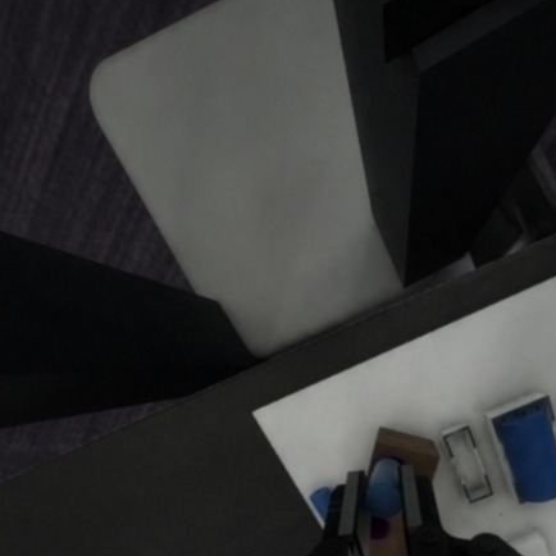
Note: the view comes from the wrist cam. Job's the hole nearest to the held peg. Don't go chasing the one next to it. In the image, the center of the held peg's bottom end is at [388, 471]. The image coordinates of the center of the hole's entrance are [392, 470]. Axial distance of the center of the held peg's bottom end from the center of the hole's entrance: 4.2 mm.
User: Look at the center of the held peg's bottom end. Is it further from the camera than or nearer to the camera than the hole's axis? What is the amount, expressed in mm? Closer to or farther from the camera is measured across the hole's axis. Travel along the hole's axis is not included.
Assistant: 0 mm
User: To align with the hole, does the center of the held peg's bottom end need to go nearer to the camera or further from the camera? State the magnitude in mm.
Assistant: 0 mm
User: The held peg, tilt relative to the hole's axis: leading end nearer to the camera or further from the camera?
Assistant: Further
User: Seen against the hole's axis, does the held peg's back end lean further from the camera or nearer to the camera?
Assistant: Nearer
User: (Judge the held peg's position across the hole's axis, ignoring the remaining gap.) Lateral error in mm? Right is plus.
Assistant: -2 mm
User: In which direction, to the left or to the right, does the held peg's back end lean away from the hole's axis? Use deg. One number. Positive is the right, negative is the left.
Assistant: -0.9
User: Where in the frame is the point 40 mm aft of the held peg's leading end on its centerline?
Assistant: [384, 494]
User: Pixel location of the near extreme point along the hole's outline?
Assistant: [393, 456]
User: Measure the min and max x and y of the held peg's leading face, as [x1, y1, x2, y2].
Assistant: [374, 458, 402, 484]
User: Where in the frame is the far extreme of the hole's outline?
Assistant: [391, 483]
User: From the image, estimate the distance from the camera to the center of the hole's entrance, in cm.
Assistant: 18.0 cm
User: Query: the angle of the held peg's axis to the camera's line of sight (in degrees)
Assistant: 14.7°
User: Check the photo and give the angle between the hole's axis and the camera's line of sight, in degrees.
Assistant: 20.0°
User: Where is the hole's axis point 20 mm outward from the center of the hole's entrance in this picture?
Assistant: [391, 483]
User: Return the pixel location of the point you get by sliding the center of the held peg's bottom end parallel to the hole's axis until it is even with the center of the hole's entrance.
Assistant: [388, 469]
